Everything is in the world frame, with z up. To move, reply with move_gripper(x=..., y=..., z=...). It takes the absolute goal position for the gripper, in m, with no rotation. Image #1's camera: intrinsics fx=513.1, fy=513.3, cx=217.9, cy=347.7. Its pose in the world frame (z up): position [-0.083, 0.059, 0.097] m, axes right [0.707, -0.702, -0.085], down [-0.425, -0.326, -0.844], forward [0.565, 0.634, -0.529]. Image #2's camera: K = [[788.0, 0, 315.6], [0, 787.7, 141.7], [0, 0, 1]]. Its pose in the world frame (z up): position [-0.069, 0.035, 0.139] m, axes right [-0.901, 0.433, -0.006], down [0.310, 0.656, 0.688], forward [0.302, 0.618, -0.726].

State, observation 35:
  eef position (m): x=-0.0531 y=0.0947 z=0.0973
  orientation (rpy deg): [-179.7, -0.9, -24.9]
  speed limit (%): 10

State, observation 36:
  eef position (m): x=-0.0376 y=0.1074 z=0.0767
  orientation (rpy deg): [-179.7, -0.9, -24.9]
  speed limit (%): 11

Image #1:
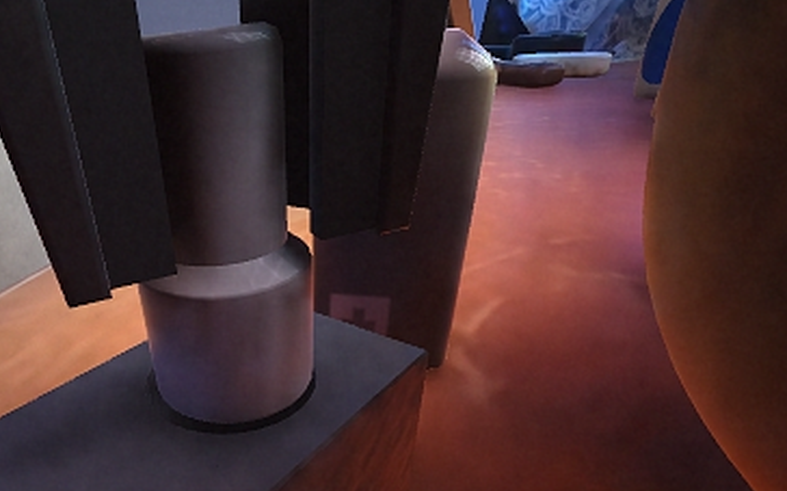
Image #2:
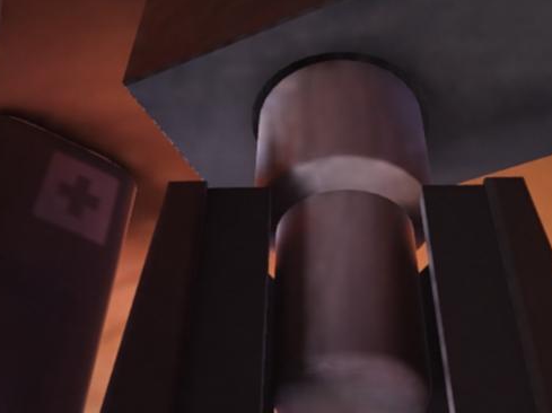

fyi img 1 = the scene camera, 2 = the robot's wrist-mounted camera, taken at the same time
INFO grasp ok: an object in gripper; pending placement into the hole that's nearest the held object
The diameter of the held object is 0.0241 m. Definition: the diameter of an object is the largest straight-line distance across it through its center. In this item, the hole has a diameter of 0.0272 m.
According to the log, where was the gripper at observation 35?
x=-0.0531 y=0.0947 z=0.0973
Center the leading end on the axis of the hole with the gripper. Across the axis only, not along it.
move_gripper(x=-0.0370, y=0.1091, z=0.0767)
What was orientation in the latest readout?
[-179.7, -0.9, -24.9]
